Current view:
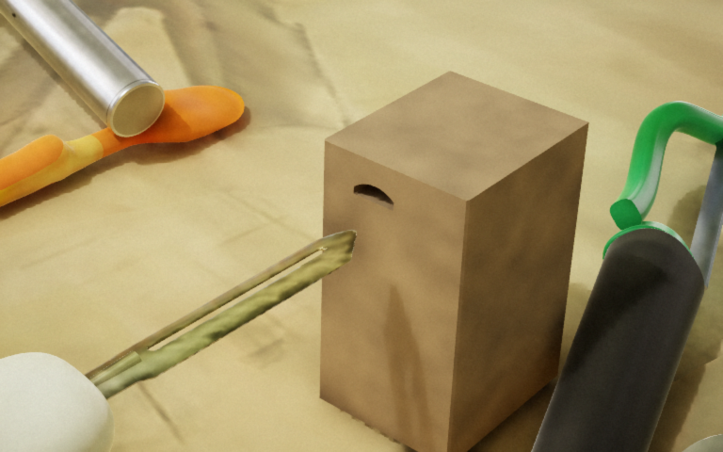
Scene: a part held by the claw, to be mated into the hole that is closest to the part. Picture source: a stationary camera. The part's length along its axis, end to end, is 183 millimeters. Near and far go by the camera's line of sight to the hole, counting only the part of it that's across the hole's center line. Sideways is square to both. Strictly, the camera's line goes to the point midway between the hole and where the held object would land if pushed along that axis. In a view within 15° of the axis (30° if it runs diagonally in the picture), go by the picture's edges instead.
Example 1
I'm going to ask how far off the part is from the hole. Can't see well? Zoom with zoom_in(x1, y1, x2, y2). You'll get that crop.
zoom_in(250, 150, 440, 340)
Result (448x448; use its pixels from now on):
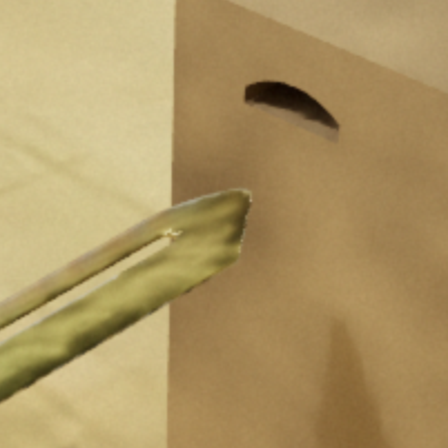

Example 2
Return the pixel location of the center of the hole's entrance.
[291, 104]

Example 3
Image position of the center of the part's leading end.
[248, 192]

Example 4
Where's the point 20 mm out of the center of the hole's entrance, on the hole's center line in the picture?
[141, 195]

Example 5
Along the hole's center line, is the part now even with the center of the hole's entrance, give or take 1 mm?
No

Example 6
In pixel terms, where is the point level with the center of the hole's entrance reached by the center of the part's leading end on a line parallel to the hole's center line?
[308, 155]

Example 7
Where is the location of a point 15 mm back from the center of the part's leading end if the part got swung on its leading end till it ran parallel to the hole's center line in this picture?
[133, 263]

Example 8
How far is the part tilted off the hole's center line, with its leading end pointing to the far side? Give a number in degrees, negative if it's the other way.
-5

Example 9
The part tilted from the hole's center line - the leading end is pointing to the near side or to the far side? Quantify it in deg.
5° to the near side

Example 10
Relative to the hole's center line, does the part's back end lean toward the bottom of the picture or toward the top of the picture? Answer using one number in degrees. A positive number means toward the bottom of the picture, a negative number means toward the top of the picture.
0
